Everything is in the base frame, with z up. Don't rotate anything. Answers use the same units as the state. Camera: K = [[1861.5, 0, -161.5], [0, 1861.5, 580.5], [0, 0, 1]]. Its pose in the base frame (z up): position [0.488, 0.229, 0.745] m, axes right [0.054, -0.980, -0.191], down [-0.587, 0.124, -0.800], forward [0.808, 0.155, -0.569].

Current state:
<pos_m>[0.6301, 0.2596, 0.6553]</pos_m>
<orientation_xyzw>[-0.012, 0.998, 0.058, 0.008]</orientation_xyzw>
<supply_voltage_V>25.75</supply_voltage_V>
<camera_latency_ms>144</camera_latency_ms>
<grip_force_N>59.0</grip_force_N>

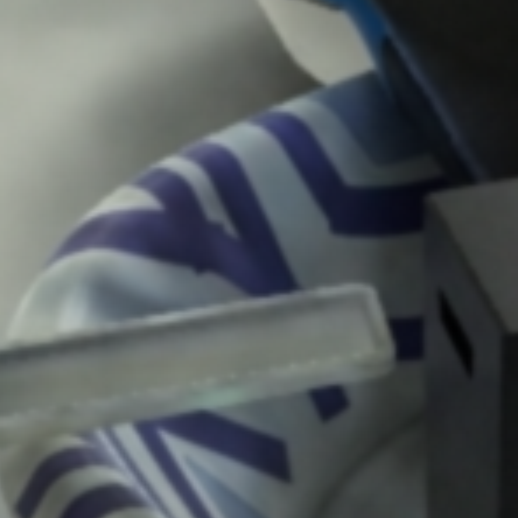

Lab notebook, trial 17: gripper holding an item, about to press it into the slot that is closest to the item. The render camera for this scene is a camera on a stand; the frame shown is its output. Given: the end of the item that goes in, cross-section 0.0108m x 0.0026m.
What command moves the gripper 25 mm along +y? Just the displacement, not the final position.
[0.0000, 0.0250, 0.0000]
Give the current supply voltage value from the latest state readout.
25.75 V
